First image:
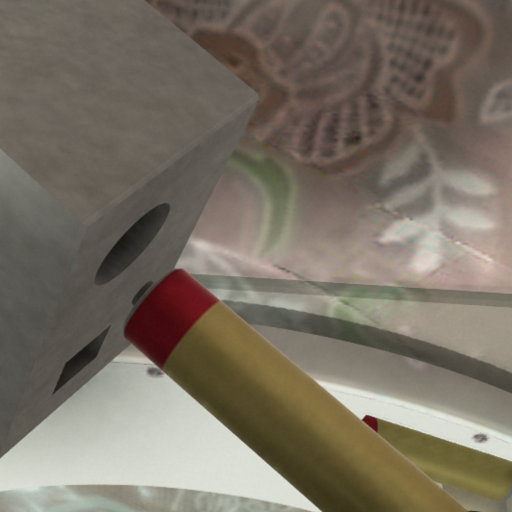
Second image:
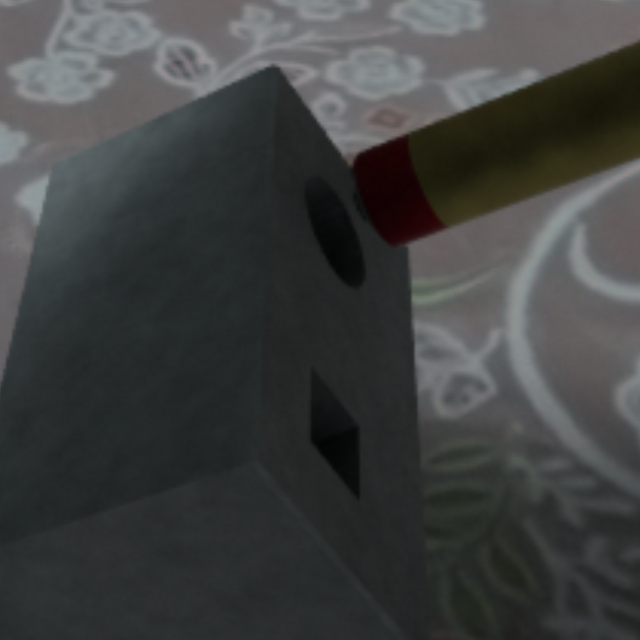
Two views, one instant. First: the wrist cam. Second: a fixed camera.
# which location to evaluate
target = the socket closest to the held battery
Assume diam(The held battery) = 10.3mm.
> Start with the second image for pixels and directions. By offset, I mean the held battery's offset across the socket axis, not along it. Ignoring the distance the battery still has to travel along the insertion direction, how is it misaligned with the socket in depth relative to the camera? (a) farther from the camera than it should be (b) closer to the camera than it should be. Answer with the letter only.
b
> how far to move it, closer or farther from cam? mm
farther, 3.1 mm
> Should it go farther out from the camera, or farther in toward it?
Farther out from the camera, 3.1 mm.
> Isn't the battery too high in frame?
Yes
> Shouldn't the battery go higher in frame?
No
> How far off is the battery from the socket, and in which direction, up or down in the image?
1.4 mm up
